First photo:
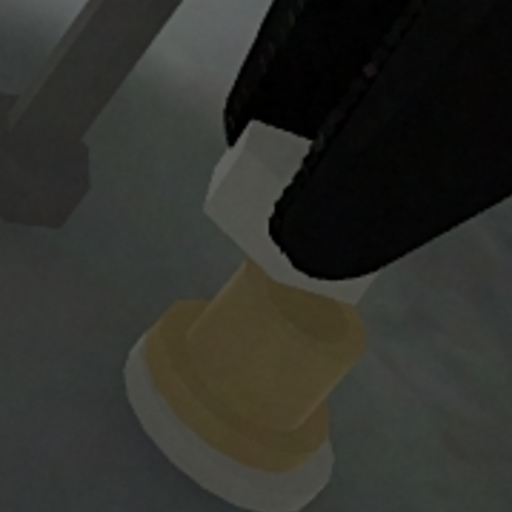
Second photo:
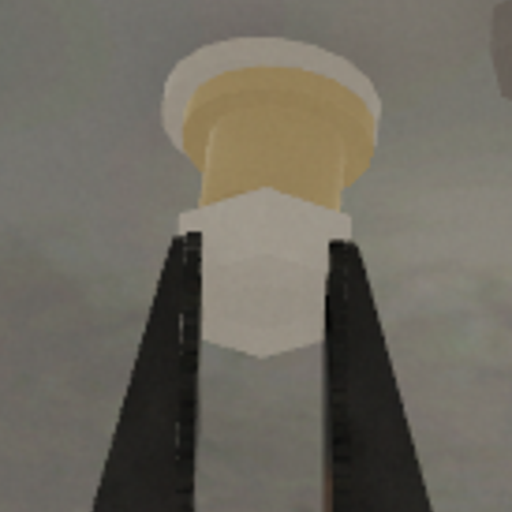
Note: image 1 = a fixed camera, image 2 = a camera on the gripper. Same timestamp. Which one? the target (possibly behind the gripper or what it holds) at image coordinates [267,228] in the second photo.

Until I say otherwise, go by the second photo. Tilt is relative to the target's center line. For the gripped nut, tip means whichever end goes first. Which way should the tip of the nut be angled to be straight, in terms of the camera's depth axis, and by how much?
Toward the camera, 2°
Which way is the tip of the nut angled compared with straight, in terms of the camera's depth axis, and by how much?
Away from the camera, 2°
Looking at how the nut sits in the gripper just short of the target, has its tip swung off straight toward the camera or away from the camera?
Its tip has swung 2° away from the camera.
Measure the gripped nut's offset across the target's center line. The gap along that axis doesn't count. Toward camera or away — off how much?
5.2 mm toward the camera.
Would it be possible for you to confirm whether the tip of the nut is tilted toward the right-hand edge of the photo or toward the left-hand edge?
It is tilted toward the left-hand edge.
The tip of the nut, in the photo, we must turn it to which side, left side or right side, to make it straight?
right
